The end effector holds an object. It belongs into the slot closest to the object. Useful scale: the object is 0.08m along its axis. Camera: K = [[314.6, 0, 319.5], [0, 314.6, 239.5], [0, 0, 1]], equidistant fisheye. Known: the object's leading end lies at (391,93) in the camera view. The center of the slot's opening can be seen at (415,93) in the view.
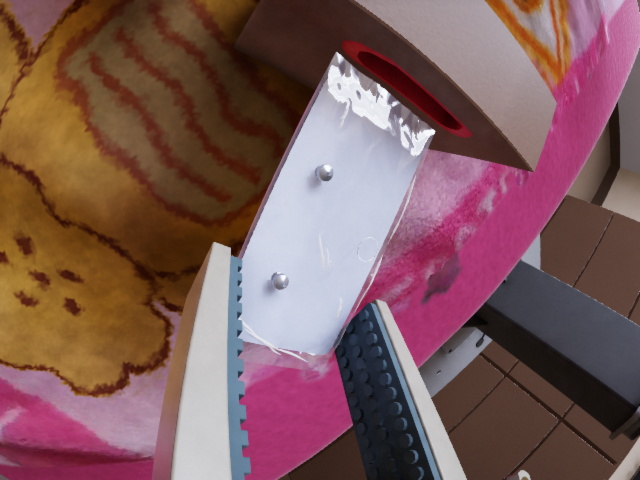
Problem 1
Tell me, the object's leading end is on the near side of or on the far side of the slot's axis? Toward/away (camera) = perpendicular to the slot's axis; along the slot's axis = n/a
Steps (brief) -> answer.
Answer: Leading end at (391,93), slot at (415,93)
Gap along the axis ≈ 4.9 mm
Pushed straight in, it lands at (398,78)
Its miss has a component of 6.3 px to the near side
Scale that way ≈ 1.32 px/mm
Offset = 6.3 / 1.32 = 4.8 mm
Answer: near side
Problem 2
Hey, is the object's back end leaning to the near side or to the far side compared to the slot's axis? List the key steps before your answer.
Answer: Leading end at (391,93)
50 mm back along its center line: (311,266)
If it were straight, that would be at (311,262)
The difference has a component of 4.9 px to the near side
At about 0.97 px/mm, that's 4.9 / 0.97 = 5.1 mm
Its back end leans asin(5.1 / 50) = 6° that way, so its leading end points to the far side
Answer: near side
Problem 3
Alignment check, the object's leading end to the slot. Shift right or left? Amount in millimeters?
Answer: 5.9 mm right
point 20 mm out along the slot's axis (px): (387,154)
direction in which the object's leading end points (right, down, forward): [0.42, -0.90, -0.07]
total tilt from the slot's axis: 6°
